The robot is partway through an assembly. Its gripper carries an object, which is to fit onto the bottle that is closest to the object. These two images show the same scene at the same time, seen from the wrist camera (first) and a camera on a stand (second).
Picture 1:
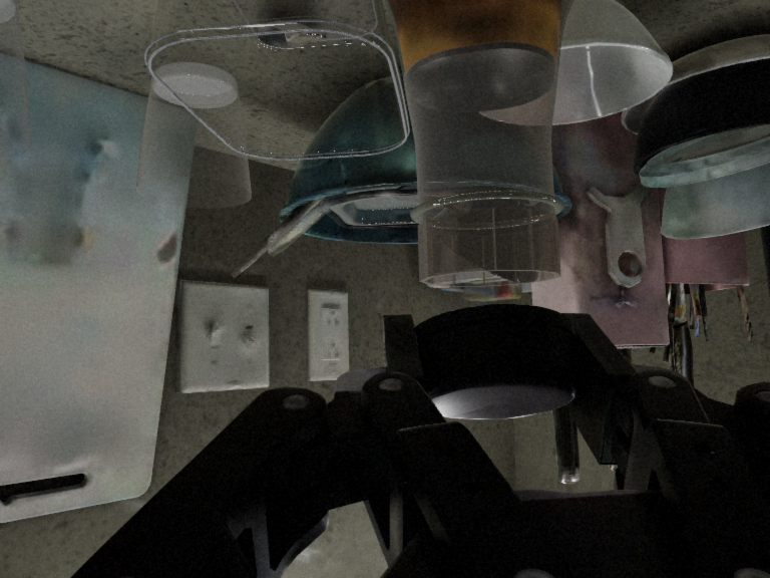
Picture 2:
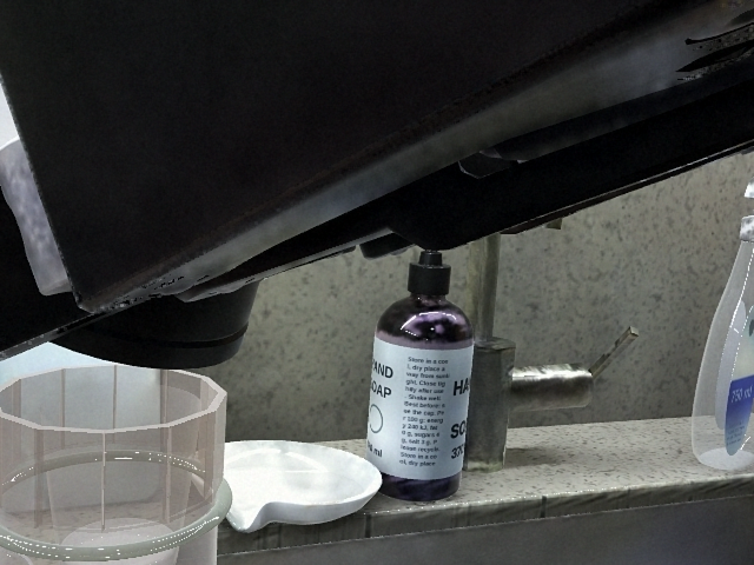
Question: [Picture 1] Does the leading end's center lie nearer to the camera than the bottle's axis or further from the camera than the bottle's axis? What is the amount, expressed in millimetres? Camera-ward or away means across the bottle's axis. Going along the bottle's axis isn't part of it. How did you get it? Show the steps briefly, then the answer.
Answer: Picture 1: leading end at [489, 334], bottle at [489, 279]
Picture 2: leading end at [113, 304], bottle at [110, 393]
Let g be the gap along the axis, d the offset away from picture 1's camera, and s the offset to the right in picture 1
s ≈ -0.6 mm
In picture 1 it looks 14.1 mm out along the axis: 0.99 g + 0.11 d = 14.1
In picture 2 it looks 0.2 mm across the axis (right is positive): -0.89 d - 0.46 s = 0.2
Solving: g = 14.2 mm, d = 0.1 mm
Final answer: Further, 0.1 mm

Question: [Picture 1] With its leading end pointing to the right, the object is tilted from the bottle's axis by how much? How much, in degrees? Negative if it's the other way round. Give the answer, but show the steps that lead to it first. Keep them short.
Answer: Leading end at [489, 334]
10 mm back along its center line: [493, 372]
If it were straight, that would be at [491, 374]
The difference has a component of 2.2 px to the right
At about 4.06 px/mm, that's 2.2 / 4.06 = 0.5 mm
Its tail end leans asin(0.5 / 10) = 3° that way, so its leading end points to the left
Final answer: -3

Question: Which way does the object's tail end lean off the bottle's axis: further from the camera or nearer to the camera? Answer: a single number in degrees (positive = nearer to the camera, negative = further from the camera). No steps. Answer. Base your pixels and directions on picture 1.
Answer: 18

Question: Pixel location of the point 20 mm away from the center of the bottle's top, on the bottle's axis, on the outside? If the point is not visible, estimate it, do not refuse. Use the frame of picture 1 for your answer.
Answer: [492, 357]

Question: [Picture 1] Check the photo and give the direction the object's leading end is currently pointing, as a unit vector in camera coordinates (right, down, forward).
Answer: [-0.02, -0.91, 0.41]

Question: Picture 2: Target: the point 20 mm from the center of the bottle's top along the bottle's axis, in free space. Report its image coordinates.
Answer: [113, 267]

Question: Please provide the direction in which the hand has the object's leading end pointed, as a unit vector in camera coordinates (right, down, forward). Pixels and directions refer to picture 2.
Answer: [-0.37, 0.90, 0.25]

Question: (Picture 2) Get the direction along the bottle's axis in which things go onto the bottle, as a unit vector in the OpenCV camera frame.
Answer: [-0.07, 0.98, 0.16]

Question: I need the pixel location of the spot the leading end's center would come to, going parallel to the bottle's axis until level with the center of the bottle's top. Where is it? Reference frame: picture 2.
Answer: [111, 392]

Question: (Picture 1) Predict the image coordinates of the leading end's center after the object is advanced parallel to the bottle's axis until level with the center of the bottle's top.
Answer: [487, 279]
